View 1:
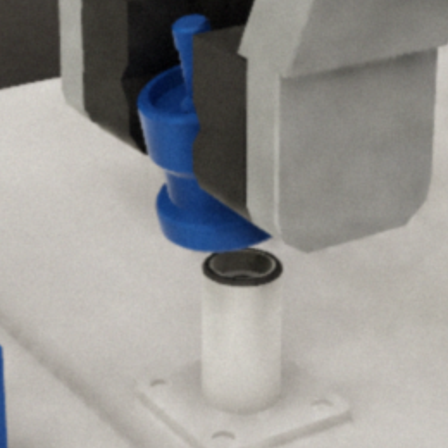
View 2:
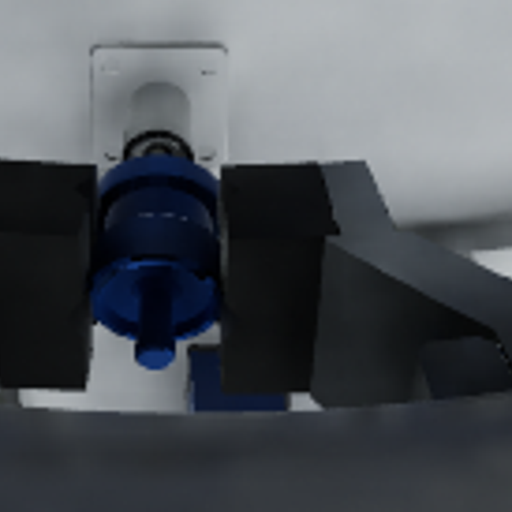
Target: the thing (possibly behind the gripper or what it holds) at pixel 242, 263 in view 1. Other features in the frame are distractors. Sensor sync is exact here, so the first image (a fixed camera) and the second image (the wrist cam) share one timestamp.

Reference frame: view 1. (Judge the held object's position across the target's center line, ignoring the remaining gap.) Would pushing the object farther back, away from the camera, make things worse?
No

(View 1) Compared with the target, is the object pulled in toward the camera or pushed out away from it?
Pulled in

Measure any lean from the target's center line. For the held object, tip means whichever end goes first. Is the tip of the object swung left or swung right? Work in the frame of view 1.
It's swung right.

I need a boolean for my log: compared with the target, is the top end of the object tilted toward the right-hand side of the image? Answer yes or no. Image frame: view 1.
no

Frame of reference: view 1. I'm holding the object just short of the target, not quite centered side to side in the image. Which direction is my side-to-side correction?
Rightward.

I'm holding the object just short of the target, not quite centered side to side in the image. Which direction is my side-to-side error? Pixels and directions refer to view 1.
Leftward.

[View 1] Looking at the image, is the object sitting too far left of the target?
Yes

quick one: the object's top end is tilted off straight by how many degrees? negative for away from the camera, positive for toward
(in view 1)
+6°

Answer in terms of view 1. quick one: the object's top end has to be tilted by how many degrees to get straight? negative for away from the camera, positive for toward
-6°

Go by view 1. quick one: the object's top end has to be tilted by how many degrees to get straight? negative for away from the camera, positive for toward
-6°
